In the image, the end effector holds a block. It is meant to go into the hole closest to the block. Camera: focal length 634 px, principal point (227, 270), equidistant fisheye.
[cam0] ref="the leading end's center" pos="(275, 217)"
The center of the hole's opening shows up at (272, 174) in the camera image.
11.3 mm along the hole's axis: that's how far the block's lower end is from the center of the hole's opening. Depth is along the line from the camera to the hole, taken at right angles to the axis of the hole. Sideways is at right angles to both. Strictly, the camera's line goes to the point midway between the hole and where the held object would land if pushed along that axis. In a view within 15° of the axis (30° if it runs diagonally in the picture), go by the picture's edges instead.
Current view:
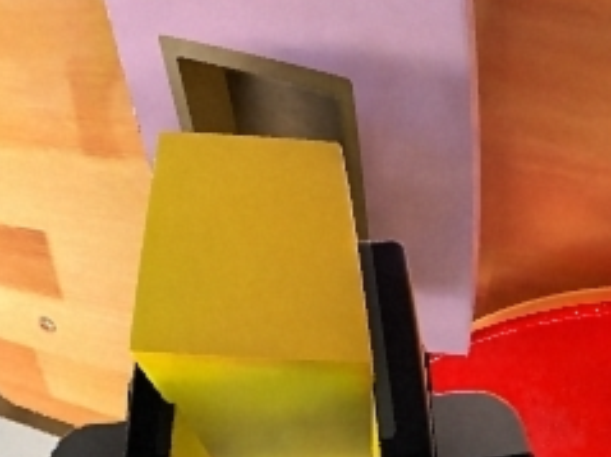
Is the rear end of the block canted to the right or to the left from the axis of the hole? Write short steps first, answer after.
Leading end at (275, 217)
30 mm back along its center line: (280, 366)
If it were straight, that would be at (207, 325)
The difference has a component of 85.7 px to the right
At about 6.93 px/mm, that's 85.7 / 6.93 = 12.4 mm
Its rear end leans asin(12.4 / 30) = 24° that way, so its leading end points to the left
=> right
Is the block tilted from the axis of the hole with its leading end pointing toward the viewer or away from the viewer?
toward
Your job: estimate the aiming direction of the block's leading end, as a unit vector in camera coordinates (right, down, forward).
[0.02, -0.79, 0.62]
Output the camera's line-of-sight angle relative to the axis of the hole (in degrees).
34°
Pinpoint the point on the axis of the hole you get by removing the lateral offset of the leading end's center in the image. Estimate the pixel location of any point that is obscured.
(252, 203)
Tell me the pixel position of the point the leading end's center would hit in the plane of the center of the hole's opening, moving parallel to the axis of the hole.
(293, 187)
